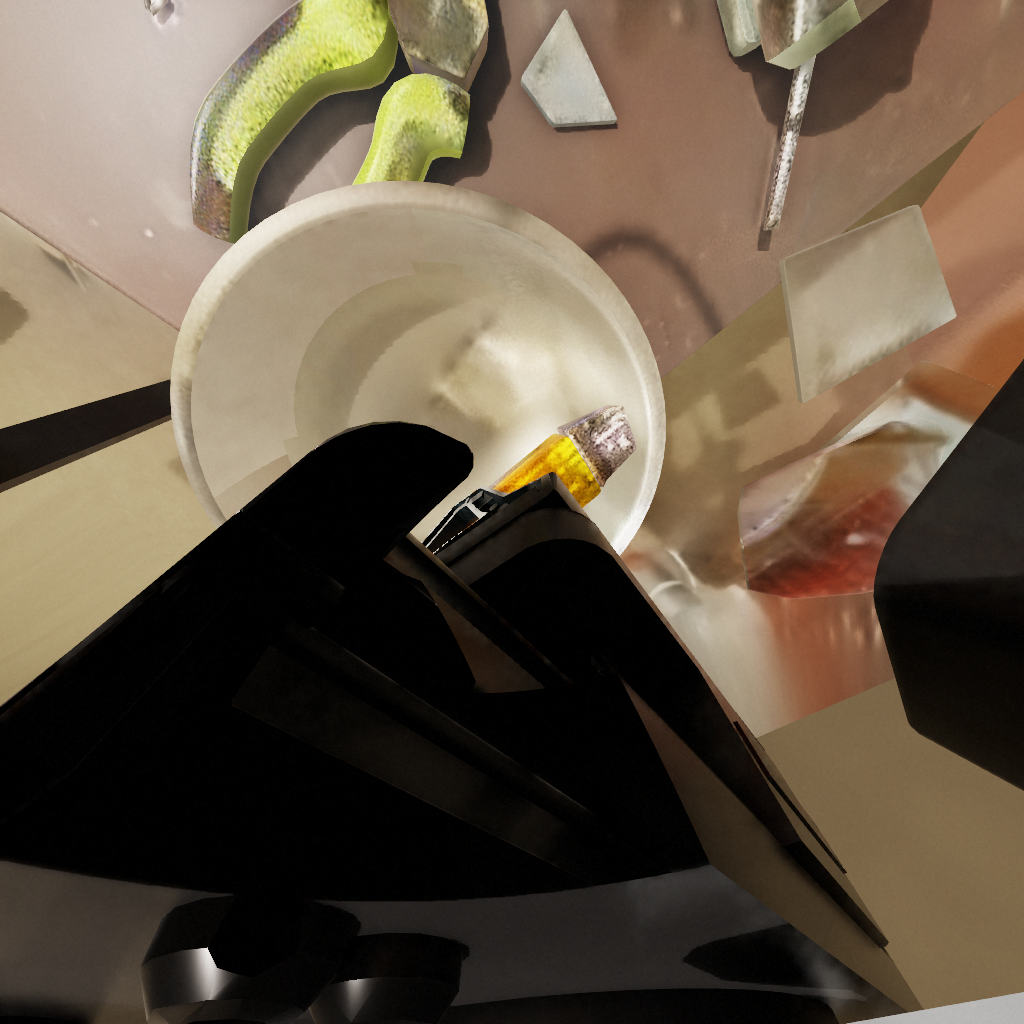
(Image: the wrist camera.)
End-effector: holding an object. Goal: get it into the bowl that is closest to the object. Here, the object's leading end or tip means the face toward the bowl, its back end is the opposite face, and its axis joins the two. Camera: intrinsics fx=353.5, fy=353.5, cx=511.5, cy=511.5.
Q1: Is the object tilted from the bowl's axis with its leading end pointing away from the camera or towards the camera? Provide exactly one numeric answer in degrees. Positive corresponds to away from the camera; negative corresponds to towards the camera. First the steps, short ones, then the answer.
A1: Leading end at x=526, y=496
10 mm back along its center line: x=533, y=504
If it were straight, that would be at x=530, y=511
The difference has a component of 6.2 px towards the camera
At about 2.6 px/mm, that's 6.2 / 2.6 = 2.4 mm
Its back end leans asin(2.4 / 10) = 14° that way, so its leading end points away from the camera
So: 14
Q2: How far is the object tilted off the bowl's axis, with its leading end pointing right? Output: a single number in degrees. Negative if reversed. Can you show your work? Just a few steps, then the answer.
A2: Leading end at x=526, y=496
10 mm back along its center line: x=533, y=504
If it were straight, that would be at x=530, y=511
The difference has a component of 3.3 px right
At about 3.02 px/mm, that's 3.3 / 3.02 = 1.1 mm
Its back end leans asin(1.1 / 10) = 6° that way, so its leading end points left
So: -6
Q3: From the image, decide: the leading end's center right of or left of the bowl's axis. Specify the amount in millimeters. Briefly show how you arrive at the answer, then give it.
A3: Leading end at x=526, y=496, bowl at x=443, y=485
Gap along the axis ≈ 12.4 mm
Pushed straight in, it lands at x=522, y=481
Its miss has a component of 78.8 px right
Scale that way ≈ 2.64 px/mm
Offset = 78.8 / 2.64 = 29.8 mm
So: 29.8 mm right
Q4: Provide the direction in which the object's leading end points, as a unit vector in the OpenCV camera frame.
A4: [-0.20, -0.30, 0.93]
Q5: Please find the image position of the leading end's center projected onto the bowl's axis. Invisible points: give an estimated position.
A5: x=441, y=502
